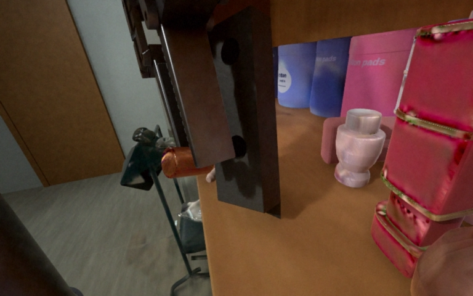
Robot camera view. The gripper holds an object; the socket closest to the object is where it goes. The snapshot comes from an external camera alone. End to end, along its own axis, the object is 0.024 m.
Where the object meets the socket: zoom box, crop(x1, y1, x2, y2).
crop(130, 80, 270, 220)
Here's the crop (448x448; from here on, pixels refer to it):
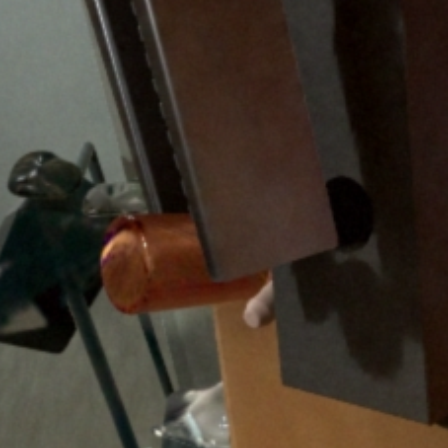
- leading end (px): (245, 256)
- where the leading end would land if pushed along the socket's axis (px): (338, 234)
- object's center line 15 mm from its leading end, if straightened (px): (176, 273)
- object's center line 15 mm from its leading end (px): (174, 261)

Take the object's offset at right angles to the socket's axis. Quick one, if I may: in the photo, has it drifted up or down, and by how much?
Down, 3.8 mm

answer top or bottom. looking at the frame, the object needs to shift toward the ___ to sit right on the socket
top

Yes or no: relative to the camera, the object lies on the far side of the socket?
Yes

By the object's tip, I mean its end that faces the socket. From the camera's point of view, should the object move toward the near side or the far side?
Toward the near side.
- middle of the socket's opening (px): (343, 215)
